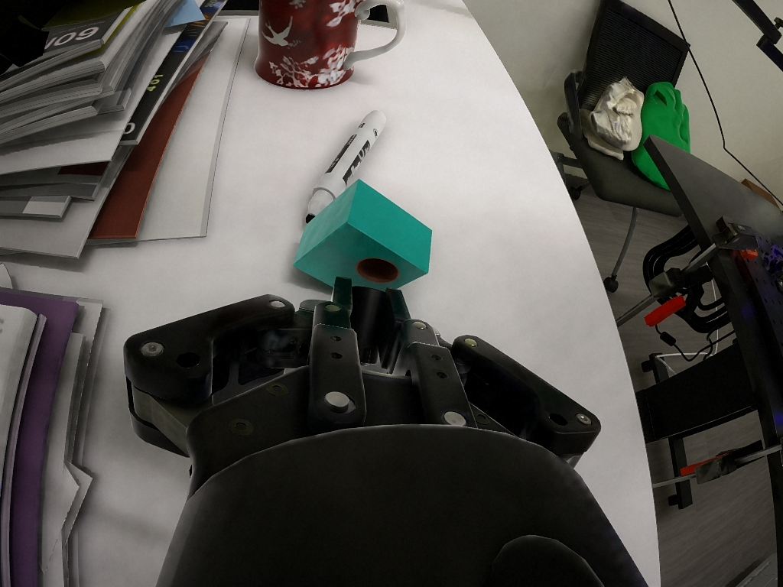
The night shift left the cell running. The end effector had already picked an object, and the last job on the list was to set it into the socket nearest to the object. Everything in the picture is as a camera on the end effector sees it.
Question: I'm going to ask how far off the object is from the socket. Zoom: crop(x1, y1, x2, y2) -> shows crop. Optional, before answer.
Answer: crop(270, 220, 430, 380)
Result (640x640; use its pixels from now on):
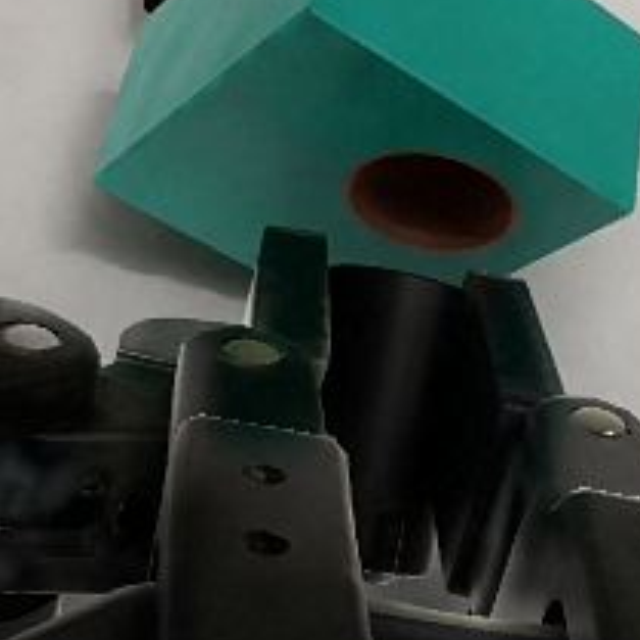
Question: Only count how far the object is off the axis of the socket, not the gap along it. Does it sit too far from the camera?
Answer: Yes.
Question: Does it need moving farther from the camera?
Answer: No.
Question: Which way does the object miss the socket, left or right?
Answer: left
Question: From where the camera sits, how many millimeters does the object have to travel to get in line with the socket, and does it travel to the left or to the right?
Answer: 1.9 mm, to the right
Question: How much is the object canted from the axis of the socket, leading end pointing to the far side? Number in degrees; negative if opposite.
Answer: -23
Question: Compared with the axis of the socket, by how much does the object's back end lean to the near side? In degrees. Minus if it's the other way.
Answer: -23
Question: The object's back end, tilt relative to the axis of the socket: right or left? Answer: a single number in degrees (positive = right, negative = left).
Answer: 0
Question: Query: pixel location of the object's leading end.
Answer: [399, 279]
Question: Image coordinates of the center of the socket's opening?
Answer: [430, 203]
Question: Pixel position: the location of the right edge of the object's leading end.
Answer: [472, 293]
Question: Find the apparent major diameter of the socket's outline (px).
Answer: 167
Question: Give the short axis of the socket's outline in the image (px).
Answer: 92
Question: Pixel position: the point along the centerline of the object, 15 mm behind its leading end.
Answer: [374, 411]
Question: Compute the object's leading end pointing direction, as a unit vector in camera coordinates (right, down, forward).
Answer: [0.18, -0.97, 0.14]
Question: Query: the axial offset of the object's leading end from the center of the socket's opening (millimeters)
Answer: 7.8
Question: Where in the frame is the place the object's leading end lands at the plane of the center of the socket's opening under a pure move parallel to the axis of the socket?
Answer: [409, 222]
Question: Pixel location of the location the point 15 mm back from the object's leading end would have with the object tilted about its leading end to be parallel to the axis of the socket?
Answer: [377, 397]
